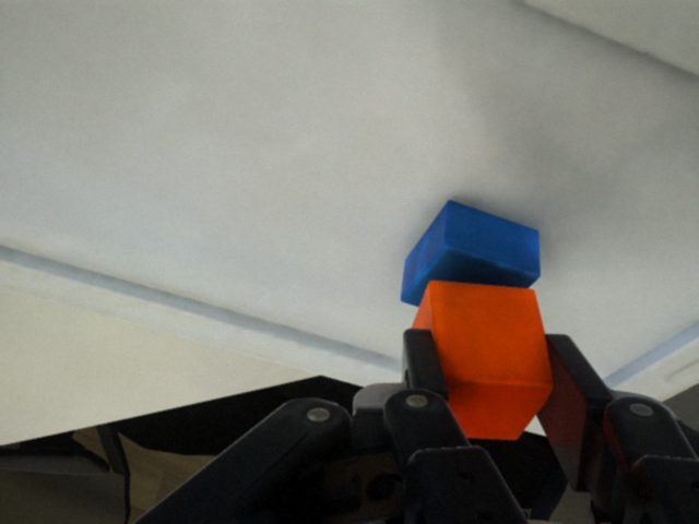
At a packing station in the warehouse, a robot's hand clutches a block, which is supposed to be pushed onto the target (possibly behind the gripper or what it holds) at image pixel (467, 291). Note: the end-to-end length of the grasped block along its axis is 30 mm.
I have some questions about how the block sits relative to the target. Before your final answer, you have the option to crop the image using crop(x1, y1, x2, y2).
crop(350, 150, 630, 430)
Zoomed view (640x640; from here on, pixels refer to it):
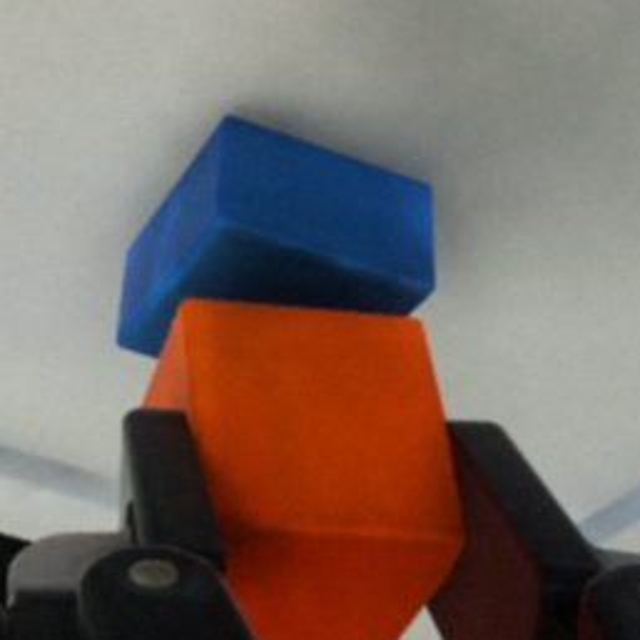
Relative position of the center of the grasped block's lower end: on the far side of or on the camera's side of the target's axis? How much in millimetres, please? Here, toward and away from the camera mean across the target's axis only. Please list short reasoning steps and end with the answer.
Leading end at [267, 378], target at [268, 323]
Gap along the axis ≈ 10.3 mm
Pushed straight on, it lands at [270, 309]
Its miss has a component of 14.4 px towards the camera
Scale that way ≈ 4.4 px/mm
Offset = 14.4 / 4.4 = 3.3 mm
Final answer: Camera's side, 3.3 mm
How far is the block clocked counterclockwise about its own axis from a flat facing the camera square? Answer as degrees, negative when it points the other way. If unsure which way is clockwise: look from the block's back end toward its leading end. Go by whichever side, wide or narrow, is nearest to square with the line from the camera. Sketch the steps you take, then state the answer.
Across its leading end, its midline runs from [151, 369] to [381, 387]
Square to the camera, that would run from [150, 394] to [388, 362]
So it's rolled about 21° clockwise
Final answer: -21
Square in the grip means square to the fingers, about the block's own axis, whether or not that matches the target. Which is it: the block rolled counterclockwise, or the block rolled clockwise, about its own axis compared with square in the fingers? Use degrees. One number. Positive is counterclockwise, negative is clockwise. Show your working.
Across its leading end, its midline runs from [151, 369] to [381, 387]
Square in the fingers, that would run from [149, 378] to [386, 378]
So it's rolled about 8° clockwise
Final answer: -8
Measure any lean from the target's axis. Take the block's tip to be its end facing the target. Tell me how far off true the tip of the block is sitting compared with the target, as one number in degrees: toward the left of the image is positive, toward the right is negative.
9°
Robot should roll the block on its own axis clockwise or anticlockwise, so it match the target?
clockwise
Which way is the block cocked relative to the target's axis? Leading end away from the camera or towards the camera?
Away
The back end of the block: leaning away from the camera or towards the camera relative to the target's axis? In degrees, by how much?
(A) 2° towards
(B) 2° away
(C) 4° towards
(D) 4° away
C
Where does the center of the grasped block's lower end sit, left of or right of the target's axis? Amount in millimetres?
Right, 0.2 mm
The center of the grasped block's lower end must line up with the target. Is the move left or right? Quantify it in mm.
Left, 0.2 mm
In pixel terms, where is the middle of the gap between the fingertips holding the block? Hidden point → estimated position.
[303, 490]
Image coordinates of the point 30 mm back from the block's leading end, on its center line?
[301, 601]
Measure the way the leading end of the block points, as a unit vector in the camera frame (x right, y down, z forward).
[-0.01, -0.76, 0.65]
